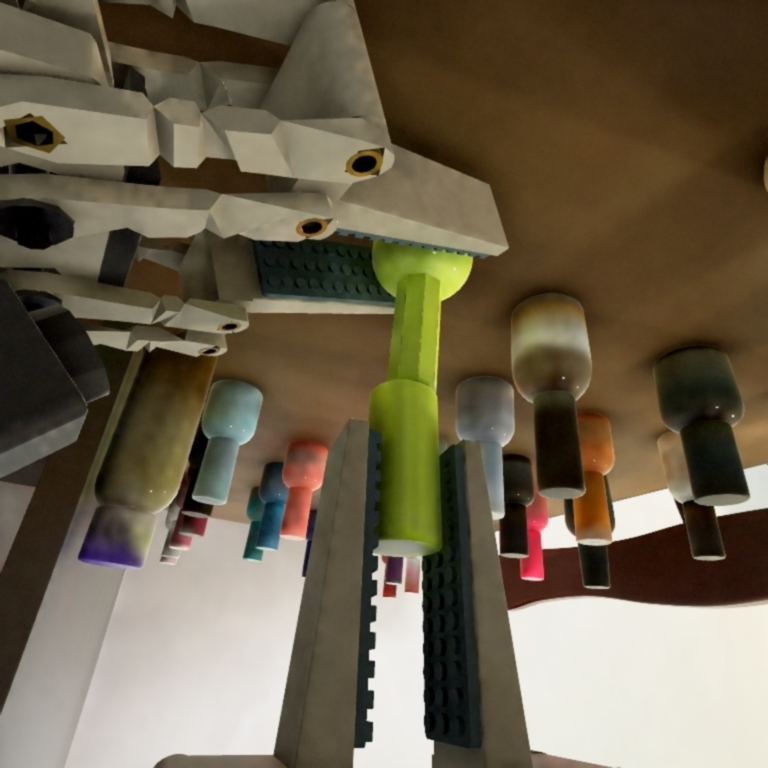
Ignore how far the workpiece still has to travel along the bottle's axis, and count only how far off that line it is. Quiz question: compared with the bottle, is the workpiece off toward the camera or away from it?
Toward it
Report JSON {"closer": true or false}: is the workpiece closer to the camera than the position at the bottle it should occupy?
{"closer": true}
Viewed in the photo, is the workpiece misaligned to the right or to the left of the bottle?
Left
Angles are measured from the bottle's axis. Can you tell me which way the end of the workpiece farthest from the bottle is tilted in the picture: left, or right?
Right
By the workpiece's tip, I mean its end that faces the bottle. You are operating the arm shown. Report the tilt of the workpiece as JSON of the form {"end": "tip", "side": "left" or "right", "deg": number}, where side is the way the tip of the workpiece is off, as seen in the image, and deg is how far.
{"end": "tip", "side": "left", "deg": 3}
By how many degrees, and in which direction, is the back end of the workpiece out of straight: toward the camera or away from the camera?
3°, toward the camera
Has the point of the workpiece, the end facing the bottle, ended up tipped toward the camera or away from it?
Away from it
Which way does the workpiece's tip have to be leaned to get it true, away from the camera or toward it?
Toward
